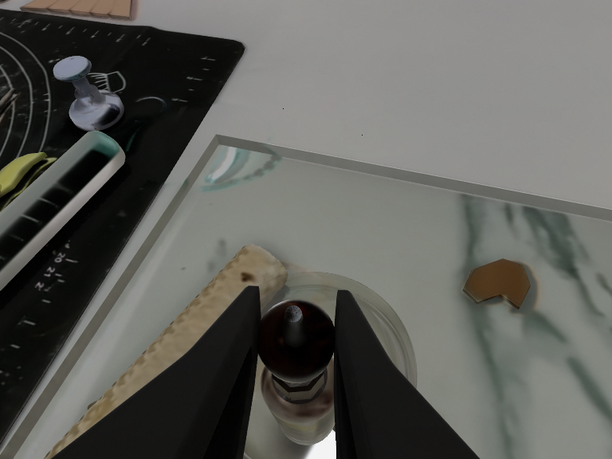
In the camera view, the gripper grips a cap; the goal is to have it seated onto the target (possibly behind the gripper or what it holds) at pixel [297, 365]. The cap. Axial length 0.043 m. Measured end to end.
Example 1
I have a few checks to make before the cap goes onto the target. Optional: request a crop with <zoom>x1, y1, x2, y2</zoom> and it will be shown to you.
<zoom>150, 210, 390, 450</zoom>
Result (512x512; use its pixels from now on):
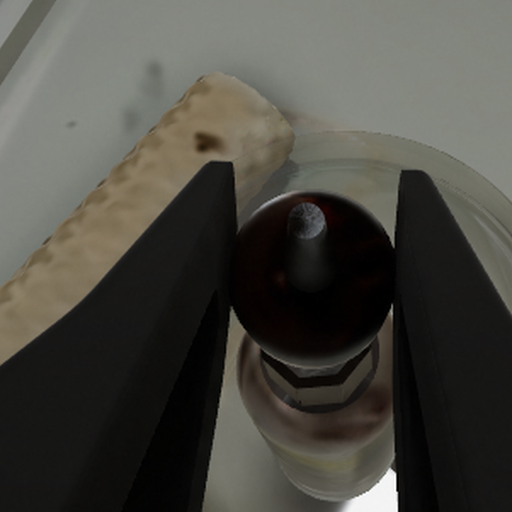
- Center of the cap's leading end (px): [313, 289]
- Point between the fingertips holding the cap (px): [316, 201]
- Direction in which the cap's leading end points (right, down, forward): [0.00, 0.40, 0.92]
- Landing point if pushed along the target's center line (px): [316, 300]
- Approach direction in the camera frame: [0.05, 0.55, 0.83]
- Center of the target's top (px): [315, 330]
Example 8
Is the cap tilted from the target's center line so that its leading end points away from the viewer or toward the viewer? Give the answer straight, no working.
Away
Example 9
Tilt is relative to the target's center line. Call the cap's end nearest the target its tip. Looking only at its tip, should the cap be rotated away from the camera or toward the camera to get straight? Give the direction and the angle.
Toward the camera, 11°
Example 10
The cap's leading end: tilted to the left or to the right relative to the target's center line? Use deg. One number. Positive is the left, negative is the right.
1
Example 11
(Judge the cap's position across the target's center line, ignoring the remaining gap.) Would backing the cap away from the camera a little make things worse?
Yes
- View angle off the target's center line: 16 deg
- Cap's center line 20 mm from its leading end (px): [310, 262]
